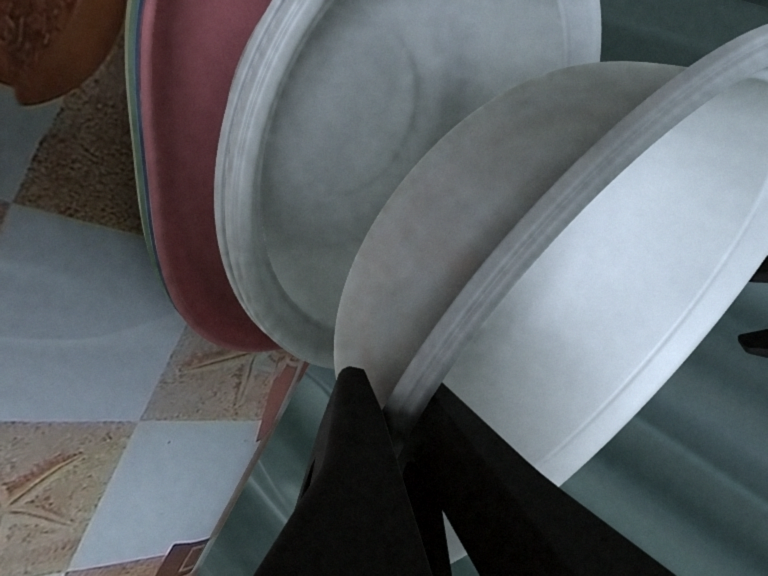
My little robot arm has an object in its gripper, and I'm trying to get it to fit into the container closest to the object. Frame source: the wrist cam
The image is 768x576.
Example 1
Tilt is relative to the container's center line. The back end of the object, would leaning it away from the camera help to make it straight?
No
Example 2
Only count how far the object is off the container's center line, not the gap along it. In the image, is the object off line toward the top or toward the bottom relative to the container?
Toward the bottom
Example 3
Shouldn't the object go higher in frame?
Yes
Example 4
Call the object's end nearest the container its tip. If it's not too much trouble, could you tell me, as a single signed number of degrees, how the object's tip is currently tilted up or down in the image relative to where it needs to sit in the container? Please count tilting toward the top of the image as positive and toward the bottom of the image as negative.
+8°
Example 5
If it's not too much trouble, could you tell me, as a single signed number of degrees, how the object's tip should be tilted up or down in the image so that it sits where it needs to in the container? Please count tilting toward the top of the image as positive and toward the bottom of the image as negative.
-8°
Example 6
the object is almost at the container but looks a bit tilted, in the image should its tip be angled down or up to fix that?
its tip should be angled down.
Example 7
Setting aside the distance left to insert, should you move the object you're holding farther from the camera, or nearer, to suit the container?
Farther
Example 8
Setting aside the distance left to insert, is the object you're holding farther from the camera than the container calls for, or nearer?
Nearer
